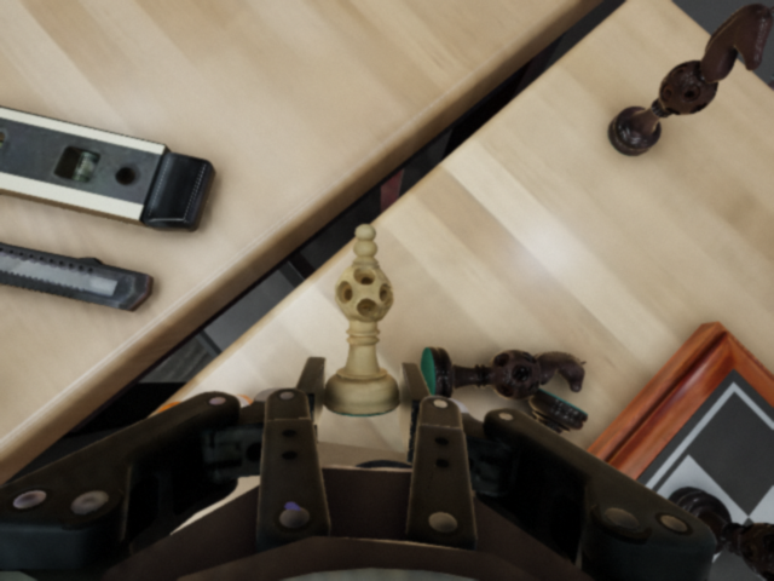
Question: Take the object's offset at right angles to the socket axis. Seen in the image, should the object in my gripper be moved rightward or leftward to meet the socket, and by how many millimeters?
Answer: Rightward, 9.3 mm

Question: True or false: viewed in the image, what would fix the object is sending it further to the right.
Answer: True

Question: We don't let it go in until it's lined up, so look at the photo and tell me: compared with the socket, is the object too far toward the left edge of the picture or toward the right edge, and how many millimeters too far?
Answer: Toward the left edge, 9.3 mm

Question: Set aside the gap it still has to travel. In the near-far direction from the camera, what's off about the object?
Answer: It's too far from the camera.
